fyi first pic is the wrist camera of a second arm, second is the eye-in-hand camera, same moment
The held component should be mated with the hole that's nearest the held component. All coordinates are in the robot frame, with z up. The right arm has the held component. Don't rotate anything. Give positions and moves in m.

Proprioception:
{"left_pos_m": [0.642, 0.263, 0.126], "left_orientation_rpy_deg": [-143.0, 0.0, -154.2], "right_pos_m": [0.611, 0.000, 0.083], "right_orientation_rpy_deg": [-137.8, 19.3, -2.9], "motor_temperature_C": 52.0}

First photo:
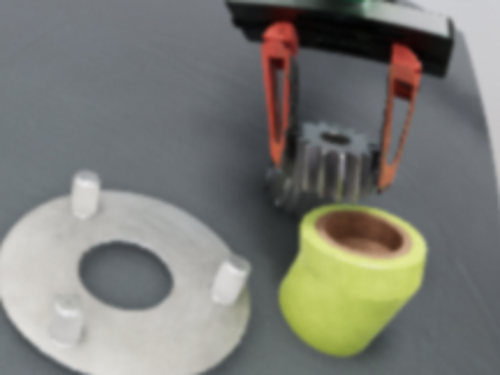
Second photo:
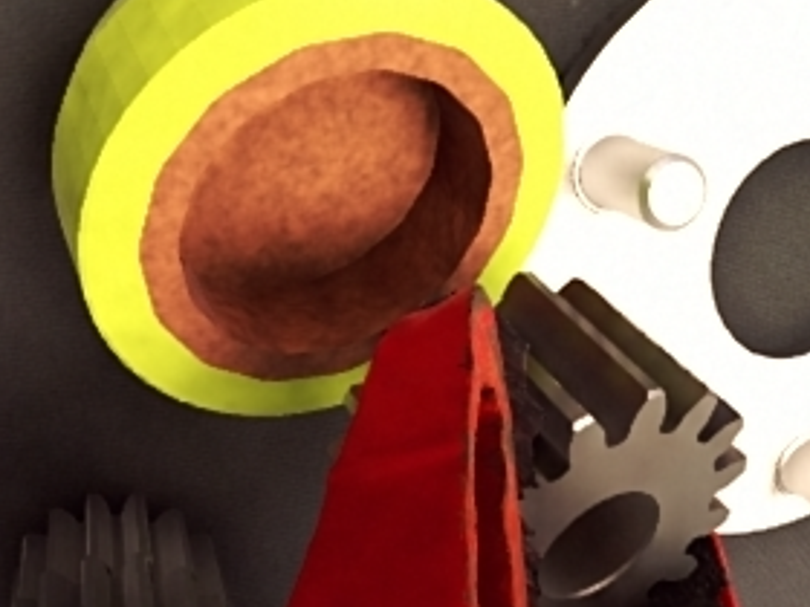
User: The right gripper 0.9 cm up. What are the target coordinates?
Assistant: [0.611, 0.000, 0.092]
